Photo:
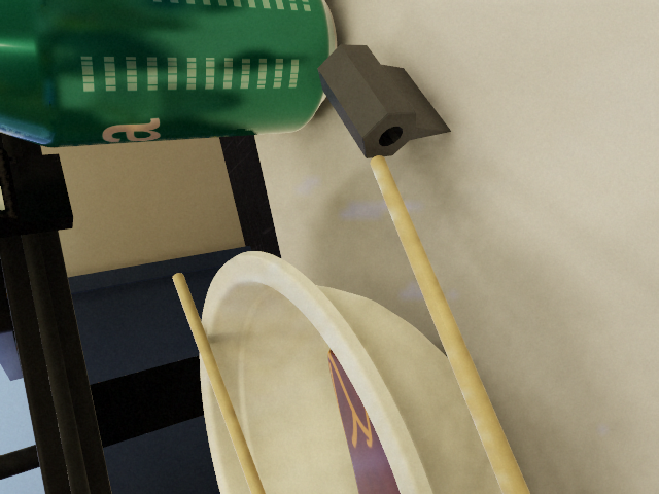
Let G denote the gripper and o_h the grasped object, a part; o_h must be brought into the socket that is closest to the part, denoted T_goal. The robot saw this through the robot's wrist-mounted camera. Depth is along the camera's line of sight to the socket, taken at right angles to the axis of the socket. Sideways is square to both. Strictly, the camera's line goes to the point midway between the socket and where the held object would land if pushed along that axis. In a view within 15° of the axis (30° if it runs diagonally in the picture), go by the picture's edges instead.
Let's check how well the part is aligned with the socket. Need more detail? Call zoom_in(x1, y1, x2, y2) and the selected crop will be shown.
zoom_in(320, 100, 450, 230)
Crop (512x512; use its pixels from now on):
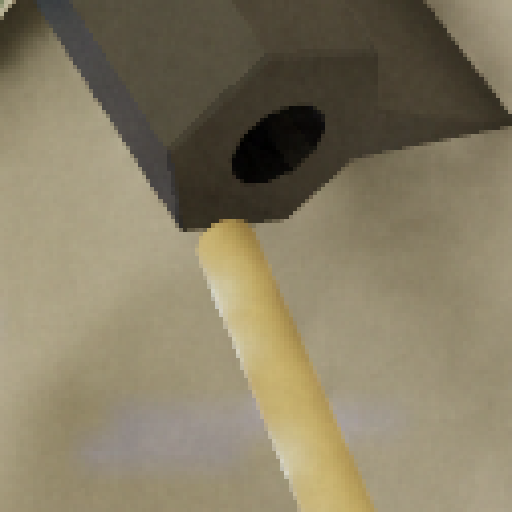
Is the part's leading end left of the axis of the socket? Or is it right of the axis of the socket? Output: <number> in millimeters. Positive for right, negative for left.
-7.0
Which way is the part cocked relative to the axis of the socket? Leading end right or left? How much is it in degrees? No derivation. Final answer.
6° right
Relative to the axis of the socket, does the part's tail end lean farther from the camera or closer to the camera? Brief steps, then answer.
If it were straight, the part would be seen about 58° from end-on
It's seen about 43° from end-on
Its tail end leans 58 - 43 = 15° closer to the camera, so its leading end points farther from the camera
Answer: Closer
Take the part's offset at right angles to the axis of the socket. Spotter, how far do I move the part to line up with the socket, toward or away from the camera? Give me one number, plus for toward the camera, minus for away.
+1.5 mm
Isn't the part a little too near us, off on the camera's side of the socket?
No
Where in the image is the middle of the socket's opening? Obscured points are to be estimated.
(278, 144)
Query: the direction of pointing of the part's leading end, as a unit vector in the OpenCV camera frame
[-0.21, -0.73, 0.65]
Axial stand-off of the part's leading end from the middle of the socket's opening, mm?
3.3 mm
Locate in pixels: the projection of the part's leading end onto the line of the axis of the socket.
(299, 176)
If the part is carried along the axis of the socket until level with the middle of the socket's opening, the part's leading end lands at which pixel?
(204, 209)
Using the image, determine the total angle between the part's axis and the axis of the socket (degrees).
17
